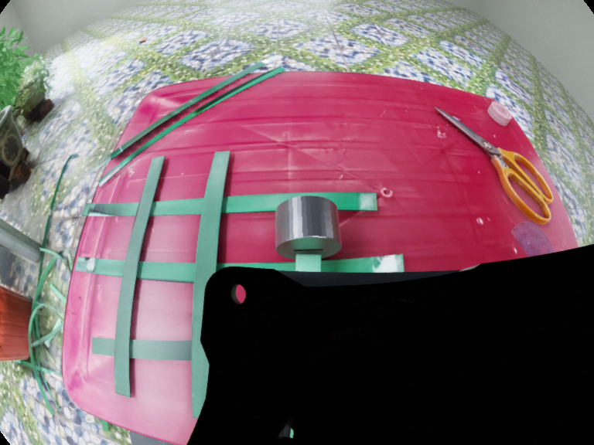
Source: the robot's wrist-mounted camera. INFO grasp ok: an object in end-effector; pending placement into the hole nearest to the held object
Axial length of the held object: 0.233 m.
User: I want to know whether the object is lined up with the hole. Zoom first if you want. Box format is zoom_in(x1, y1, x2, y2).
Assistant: zoom_in(260, 220, 360, 320)
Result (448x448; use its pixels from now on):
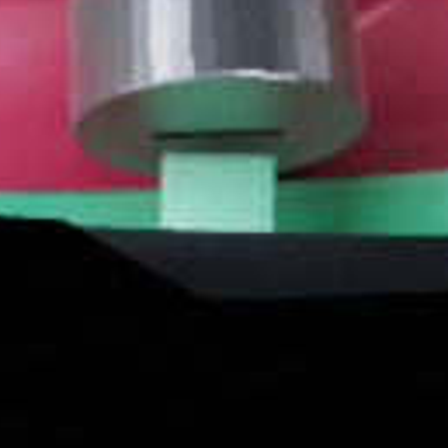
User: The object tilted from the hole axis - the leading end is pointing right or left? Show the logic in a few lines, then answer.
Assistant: Leading end at (218, 154)
10 mm back along its center line: (217, 222)
If it were straight, that would be at (222, 222)
The difference has a component of 4.8 px left
At about 7.25 px/mm, that's 4.8 / 7.25 = 0.7 mm
Its rear end leans asin(0.7 / 10) = 4° that way, so its leading end points right
Final answer: Right
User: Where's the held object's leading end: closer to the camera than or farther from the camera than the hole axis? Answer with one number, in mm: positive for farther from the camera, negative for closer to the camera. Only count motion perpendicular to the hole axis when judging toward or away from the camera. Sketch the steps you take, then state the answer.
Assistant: Leading end at (218, 154), hole at (219, 134)
Gap along the axis ≈ 1.5 mm
Pushed straight in, it lands at (218, 144)
Its miss has a component of 9.8 px farther from the camera
Scale that way ≈ 2.43 px/mm
Offset = 9.8 / 2.43 = 4.0 mm
Final answer: 4.0
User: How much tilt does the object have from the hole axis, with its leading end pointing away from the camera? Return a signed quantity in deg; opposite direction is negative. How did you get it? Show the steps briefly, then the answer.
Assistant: If it were straight, the object would be seen about 71° from end-on
It's seen about 71° from end-on
Its rear end leans 71 - 71 = 0°
Final answer: 0
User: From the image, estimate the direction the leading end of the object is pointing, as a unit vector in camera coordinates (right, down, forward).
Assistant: [0.03, -0.90, 0.44]
